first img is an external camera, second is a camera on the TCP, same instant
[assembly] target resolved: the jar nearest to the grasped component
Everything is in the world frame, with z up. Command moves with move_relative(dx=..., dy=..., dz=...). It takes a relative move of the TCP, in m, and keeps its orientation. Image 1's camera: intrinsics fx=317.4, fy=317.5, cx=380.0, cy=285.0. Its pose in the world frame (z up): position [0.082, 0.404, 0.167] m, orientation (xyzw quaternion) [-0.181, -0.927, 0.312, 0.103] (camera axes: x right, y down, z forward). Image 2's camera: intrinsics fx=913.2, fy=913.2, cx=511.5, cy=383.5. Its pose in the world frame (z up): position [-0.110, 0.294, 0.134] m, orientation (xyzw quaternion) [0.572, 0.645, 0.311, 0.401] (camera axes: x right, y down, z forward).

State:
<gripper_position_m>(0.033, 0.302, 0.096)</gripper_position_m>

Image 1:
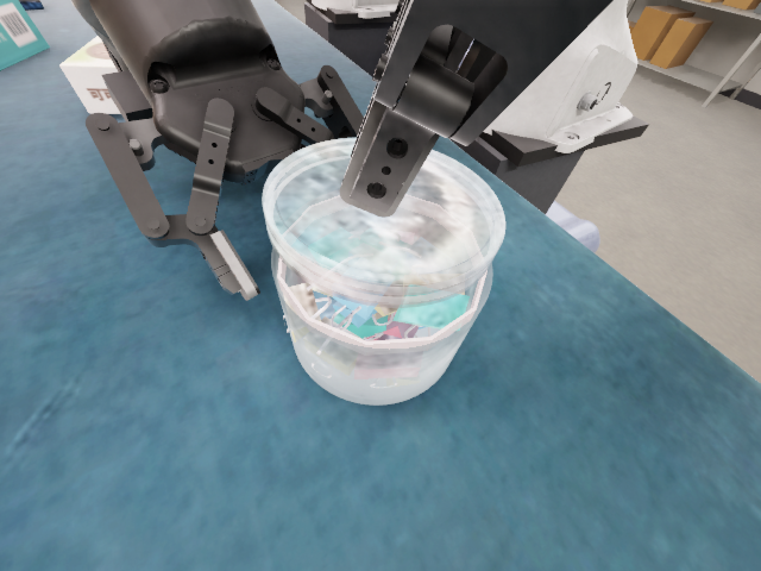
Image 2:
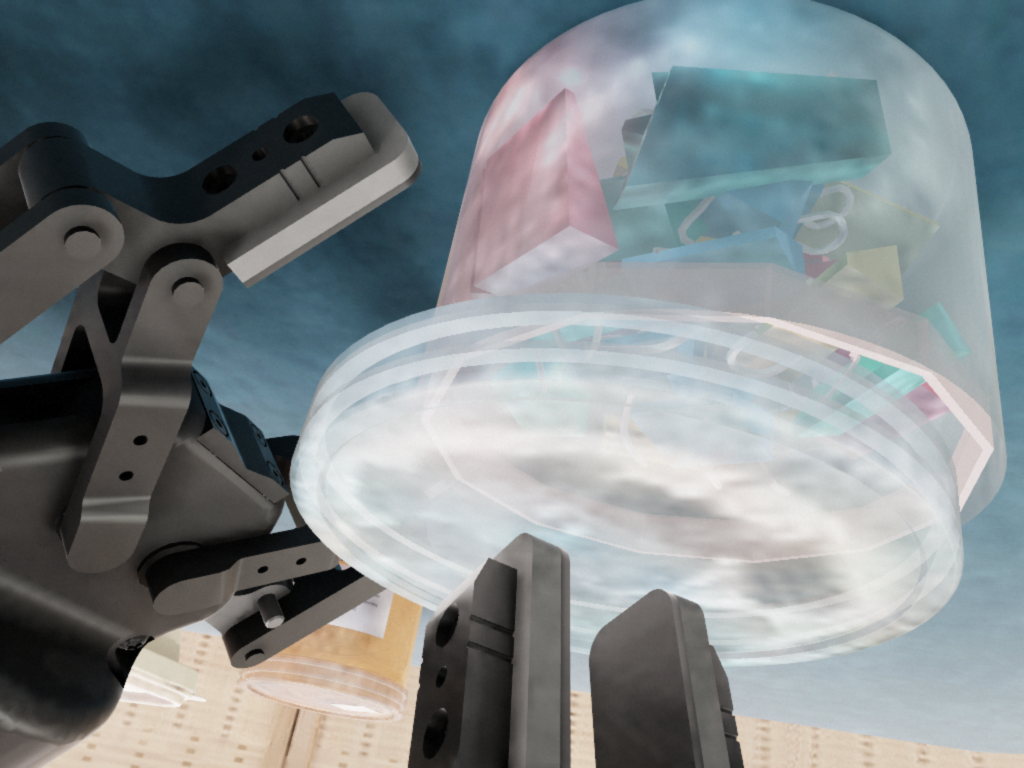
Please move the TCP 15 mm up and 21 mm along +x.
move_relative(dx=0.021, dy=0.000, dz=0.015)
